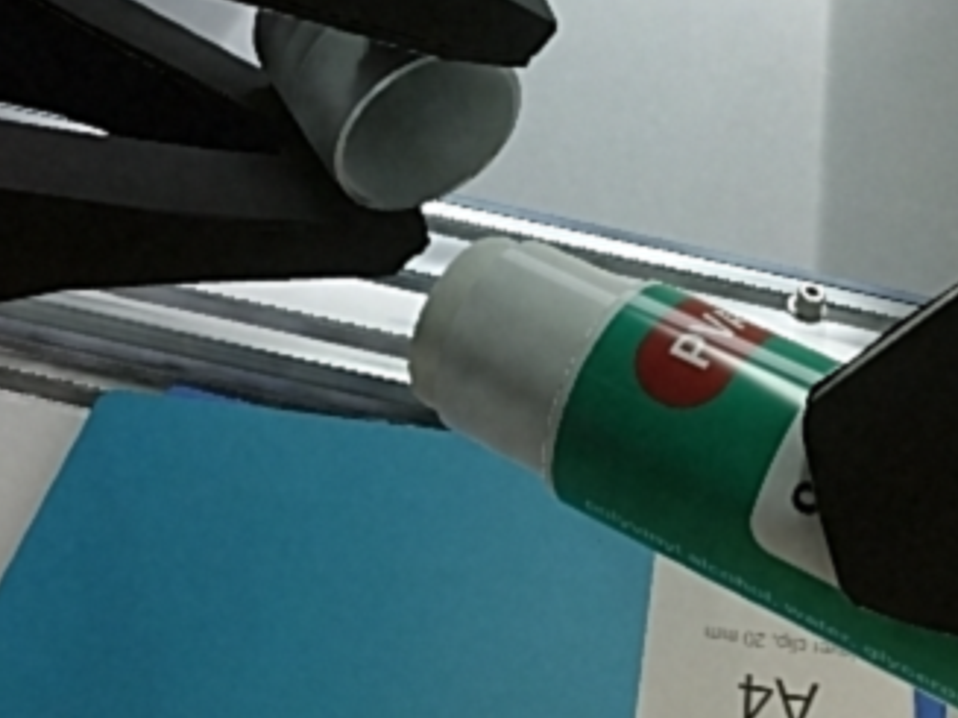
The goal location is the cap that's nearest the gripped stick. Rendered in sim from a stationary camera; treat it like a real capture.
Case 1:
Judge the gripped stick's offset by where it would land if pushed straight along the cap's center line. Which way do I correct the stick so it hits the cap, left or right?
right
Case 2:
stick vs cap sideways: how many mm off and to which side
7 mm, left
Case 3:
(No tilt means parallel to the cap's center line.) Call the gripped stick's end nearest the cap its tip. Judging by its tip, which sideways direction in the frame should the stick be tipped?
Right
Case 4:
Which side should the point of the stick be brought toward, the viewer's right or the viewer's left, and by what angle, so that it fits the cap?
The viewer's right, 26°
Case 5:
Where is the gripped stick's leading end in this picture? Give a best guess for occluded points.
[460, 317]
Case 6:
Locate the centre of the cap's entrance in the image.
[430, 131]
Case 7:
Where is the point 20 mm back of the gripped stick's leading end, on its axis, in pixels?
[658, 413]
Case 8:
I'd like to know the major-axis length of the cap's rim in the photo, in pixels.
190
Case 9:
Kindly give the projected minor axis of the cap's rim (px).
122
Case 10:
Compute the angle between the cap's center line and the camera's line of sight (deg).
50
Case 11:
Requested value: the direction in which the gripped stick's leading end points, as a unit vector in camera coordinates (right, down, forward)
[-0.85, -0.33, 0.41]
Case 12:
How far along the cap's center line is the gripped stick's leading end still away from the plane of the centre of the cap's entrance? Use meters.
0.019 m
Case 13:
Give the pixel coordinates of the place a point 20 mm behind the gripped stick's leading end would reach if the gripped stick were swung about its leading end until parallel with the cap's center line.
[577, 493]
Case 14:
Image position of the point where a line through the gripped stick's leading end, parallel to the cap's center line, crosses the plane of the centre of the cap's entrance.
[367, 177]
